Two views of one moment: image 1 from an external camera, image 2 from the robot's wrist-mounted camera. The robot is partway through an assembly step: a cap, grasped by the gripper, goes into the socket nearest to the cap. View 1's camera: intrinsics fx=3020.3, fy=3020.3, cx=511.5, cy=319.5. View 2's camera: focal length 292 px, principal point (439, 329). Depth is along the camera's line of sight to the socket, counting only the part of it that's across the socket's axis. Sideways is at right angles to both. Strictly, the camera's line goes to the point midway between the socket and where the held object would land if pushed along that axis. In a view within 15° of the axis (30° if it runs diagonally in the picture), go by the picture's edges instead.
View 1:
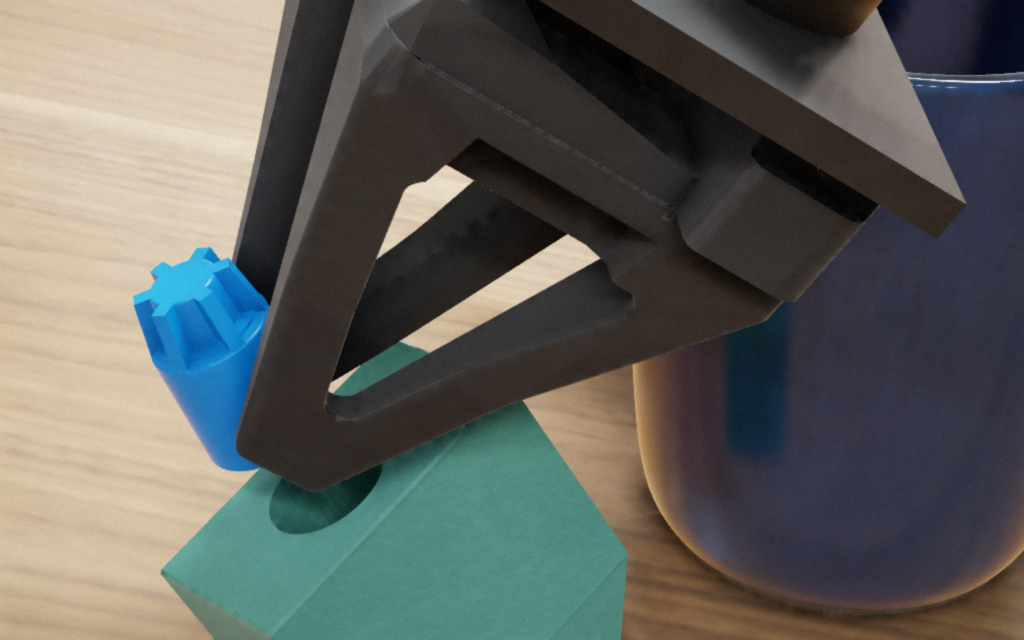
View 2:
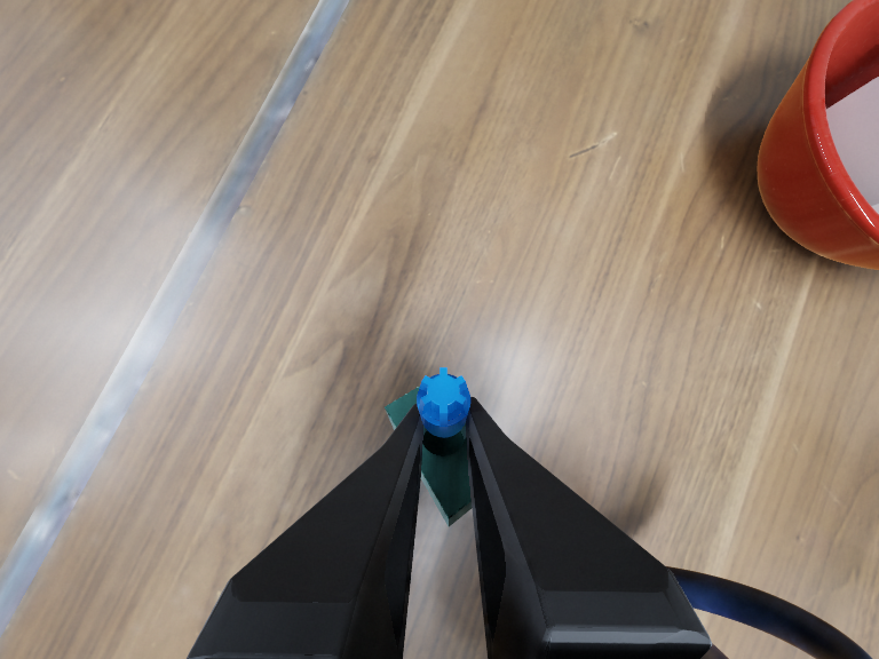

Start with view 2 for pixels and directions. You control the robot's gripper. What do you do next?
Swing the cap's tail end 7 degrees away from the viewer, pivoting on its leading end. Move the cap 0.6 mm to the left and 2.5 mm toward the viewer. Then slide it straight in.
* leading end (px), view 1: (265, 430)
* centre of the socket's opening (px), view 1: (326, 484)
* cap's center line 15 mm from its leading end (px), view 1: (222, 353)
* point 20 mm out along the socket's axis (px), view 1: (255, 391)
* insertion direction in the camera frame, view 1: [0.47, 0.69, 0.54]
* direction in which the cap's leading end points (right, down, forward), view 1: [0.37, 0.75, 0.55]
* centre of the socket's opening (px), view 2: (442, 431)
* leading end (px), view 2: (443, 414)
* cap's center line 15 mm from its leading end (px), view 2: (443, 402)
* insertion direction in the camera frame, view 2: [0.02, 0.61, 0.79]
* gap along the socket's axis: 12.9 mm
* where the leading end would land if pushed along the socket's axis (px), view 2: (444, 425)
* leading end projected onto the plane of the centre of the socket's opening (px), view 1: (311, 489)
